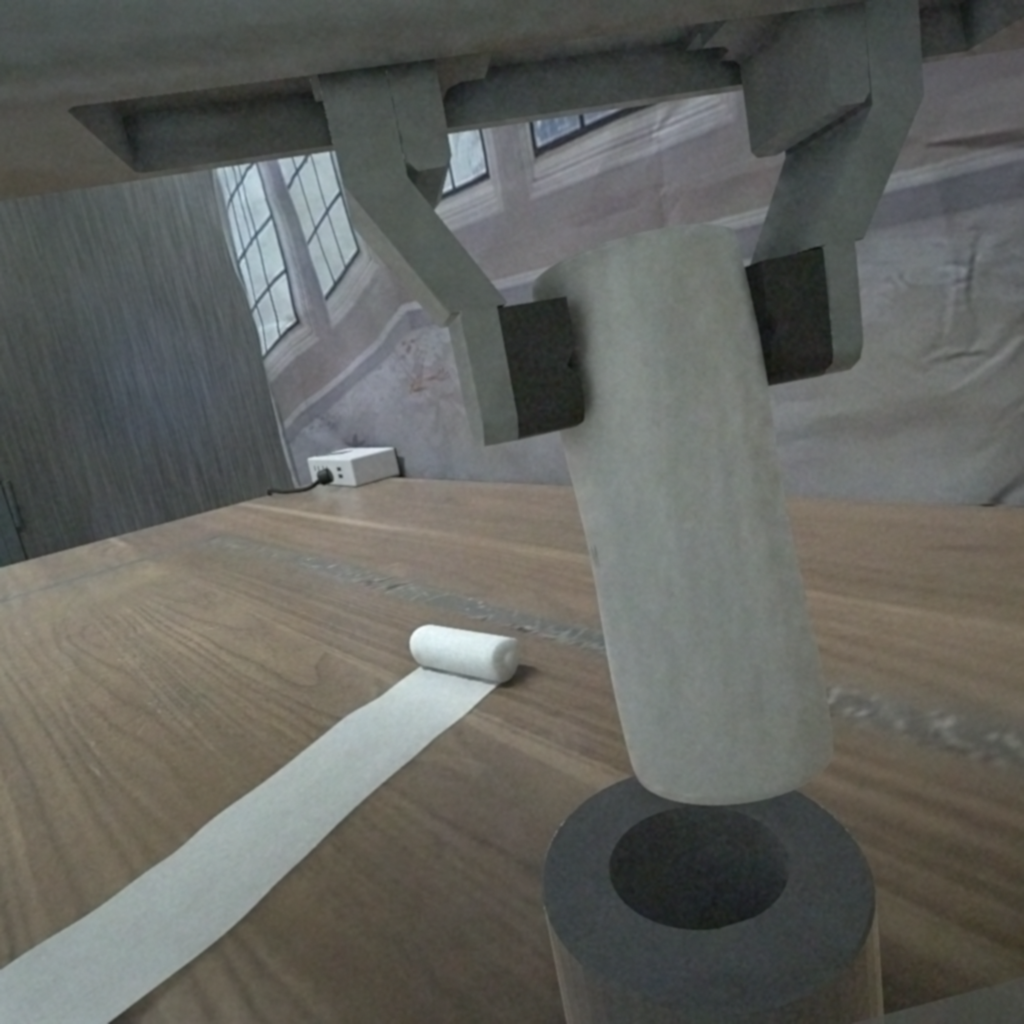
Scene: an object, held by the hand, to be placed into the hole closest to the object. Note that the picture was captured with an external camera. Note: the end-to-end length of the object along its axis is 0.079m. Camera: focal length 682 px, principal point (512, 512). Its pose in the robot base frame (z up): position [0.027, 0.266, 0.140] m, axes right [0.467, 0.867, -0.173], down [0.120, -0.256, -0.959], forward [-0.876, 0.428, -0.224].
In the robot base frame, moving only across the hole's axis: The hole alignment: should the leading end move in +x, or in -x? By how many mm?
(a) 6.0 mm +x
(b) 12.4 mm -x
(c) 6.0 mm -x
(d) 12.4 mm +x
b
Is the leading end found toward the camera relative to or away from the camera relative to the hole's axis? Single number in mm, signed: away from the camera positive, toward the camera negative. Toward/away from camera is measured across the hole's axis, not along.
-9.7
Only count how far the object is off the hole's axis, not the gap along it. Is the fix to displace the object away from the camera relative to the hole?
Yes
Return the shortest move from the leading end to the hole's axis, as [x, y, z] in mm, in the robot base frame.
[-12.4, 0.2, 0.0]
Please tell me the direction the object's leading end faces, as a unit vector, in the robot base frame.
[0.15, -0.03, -0.99]
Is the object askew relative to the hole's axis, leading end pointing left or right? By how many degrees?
right, 4.1 deg
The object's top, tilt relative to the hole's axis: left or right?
left
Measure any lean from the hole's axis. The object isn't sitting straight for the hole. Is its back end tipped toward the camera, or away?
Away
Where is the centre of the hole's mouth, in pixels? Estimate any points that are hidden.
(696, 861)
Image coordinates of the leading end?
(731, 758)
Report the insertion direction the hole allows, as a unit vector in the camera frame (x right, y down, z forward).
[0.17, 0.96, 0.22]
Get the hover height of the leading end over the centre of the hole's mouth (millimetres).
27.8 mm
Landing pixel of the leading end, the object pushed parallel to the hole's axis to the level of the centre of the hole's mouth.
(747, 903)
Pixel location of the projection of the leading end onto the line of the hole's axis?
(678, 727)
